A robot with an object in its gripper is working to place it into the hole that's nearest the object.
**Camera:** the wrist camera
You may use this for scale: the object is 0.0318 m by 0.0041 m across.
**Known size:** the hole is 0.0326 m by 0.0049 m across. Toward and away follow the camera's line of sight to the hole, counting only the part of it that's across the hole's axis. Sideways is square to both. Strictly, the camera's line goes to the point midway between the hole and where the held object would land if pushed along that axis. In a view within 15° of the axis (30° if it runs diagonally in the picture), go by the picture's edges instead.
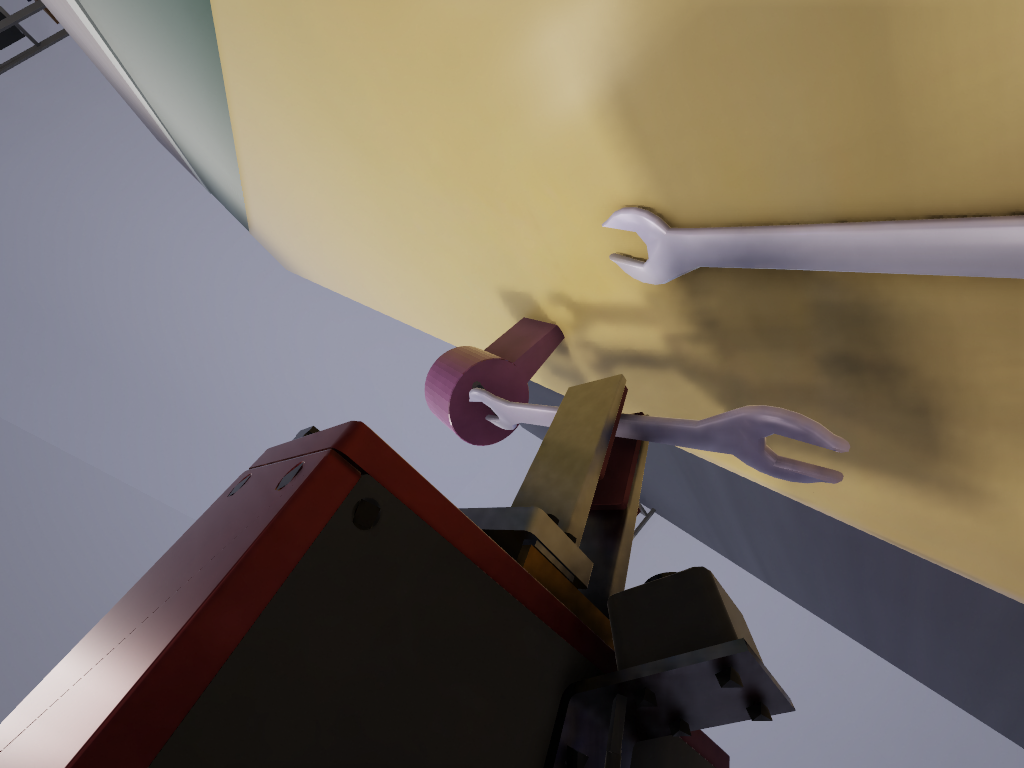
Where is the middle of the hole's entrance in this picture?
(491, 403)
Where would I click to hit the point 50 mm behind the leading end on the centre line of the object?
(530, 414)
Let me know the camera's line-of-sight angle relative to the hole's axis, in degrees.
34°
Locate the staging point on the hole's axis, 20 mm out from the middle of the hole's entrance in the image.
(507, 413)
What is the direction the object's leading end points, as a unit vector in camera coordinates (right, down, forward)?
[-0.57, -0.02, 0.82]
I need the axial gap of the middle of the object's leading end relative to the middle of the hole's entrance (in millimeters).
15.4 mm
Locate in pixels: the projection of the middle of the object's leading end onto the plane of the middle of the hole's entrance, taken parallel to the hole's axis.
(466, 400)
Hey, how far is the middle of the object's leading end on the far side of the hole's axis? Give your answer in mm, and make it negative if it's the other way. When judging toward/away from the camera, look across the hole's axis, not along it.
-16.3
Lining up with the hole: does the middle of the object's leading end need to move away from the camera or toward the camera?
away
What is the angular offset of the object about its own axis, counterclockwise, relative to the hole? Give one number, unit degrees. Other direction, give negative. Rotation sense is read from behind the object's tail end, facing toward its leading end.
-1
